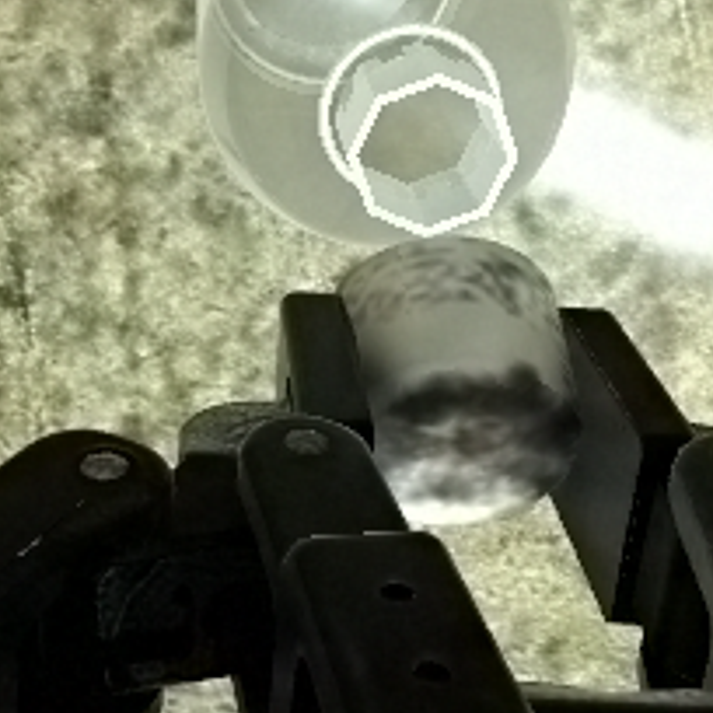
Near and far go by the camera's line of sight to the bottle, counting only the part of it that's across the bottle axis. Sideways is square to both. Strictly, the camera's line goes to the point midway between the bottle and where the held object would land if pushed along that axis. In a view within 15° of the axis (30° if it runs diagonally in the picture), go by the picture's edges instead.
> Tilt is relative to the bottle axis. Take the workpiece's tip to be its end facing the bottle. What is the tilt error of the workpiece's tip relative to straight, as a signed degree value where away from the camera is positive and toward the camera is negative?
-19.3°
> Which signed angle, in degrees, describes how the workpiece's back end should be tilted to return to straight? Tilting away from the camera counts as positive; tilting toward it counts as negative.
-19.3°
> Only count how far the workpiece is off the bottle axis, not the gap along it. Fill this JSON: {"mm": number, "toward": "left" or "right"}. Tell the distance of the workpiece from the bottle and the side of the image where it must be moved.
{"mm": 7.7, "toward": "right"}
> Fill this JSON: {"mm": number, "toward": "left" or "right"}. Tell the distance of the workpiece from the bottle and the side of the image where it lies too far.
{"mm": 7.7, "toward": "left"}
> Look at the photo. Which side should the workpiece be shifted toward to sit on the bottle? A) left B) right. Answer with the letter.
B
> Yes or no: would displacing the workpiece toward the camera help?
Yes
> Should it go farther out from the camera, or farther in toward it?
Farther in toward the camera, 12.2 mm.
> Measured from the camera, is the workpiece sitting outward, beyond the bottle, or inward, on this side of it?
Outward
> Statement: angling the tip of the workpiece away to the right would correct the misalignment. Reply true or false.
false
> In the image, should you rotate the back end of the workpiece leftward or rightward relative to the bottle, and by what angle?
Rightward, 10.6°
